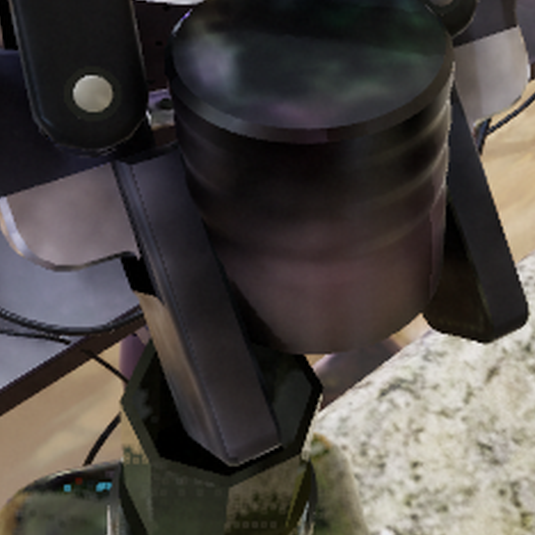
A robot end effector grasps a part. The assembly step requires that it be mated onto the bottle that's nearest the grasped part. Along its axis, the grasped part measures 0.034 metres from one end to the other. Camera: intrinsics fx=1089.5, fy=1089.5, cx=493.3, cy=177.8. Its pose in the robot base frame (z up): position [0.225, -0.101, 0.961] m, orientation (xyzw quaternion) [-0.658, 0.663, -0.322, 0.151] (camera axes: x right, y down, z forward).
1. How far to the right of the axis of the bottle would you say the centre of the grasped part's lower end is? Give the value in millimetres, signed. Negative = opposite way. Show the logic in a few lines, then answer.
Bottom at [322, 259], bottle at [224, 394]
Gap along the axis ≈ 14.8 mm
Pushed straight on, it lands at [310, 320]
Its miss has a component of 75.8 px to the right
Scale that way ≈ 7.57 px/mm
Offset = 75.8 / 7.57 = 10.0 mm
=> 10.0
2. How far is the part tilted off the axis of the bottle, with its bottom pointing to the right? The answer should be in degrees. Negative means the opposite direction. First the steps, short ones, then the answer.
Bottom at [322, 259]
30 mm back along its center line: [311, 73]
If it were straight, that would be at [351, 101]
The difference has a component of 42.8 px to the left
At about 9.28 px/mm, that's 42.8 / 9.28 = 4.6 mm
Its top leans asin(4.6 / 30) = 9° that way, so its bottom points to the right
=> 9
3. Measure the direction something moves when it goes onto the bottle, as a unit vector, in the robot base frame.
[0.00, 0.00, -1.00]
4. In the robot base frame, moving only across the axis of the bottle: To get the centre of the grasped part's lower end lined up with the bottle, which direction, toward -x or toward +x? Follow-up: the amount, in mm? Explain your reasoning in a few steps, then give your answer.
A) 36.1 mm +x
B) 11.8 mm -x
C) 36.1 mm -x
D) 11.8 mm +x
Move to the right ≈ -10.0 mm, along [-0.08, -1.00, 0.00]
Move away from the viewer ≈ -12.6 mm, along [1.00, -0.08, 0.00]
x: -10.0 × -0.08 + -12.6 × 1.0 = -11.8 mm
=> B
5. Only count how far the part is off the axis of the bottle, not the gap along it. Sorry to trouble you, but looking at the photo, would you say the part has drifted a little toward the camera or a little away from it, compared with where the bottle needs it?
away
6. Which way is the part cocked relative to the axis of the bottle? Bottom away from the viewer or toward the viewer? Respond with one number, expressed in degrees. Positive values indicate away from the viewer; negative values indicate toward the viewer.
-7
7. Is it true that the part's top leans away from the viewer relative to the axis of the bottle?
yes
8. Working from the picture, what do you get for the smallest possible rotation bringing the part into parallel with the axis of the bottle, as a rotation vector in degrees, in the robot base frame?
[8, -8, 0]
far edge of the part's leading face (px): [332, 178]
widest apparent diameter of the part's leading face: 244 px
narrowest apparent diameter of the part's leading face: 176 px
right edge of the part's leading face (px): [442, 261]
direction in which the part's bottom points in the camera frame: [-0.07, 0.73, 0.68]
